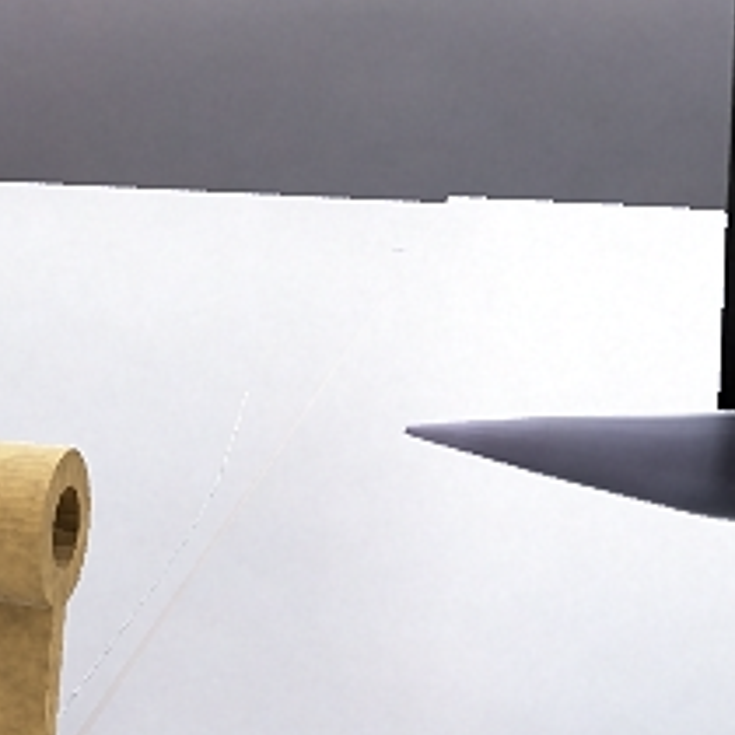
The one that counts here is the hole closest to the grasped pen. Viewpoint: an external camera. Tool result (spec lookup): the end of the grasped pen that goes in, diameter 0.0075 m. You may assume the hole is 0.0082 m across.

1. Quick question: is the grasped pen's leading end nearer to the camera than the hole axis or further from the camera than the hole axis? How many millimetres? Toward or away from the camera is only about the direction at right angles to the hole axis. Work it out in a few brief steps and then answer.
Leading end at (404, 429), hole at (66, 528)
Gap along the axis ≈ 31.1 mm
Pushed straight in, it lands at (65, 400)
Its miss has a component of 13.5 px nearer to the camera
Scale that way ≈ 3.24 px/mm
Offset = 13.5 / 3.24 = 4.2 mm
=> 4.2 mm nearer
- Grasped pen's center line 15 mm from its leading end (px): (583, 450)
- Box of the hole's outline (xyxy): [52, 485, 79, 571]
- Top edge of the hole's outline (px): (70, 485)
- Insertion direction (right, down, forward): [-0.96, -0.12, 0.27]
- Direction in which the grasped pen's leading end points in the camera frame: [-0.94, -0.15, 0.30]
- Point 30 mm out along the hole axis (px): (381, 563)
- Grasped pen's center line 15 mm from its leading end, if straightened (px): (584, 445)
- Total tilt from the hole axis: 3°
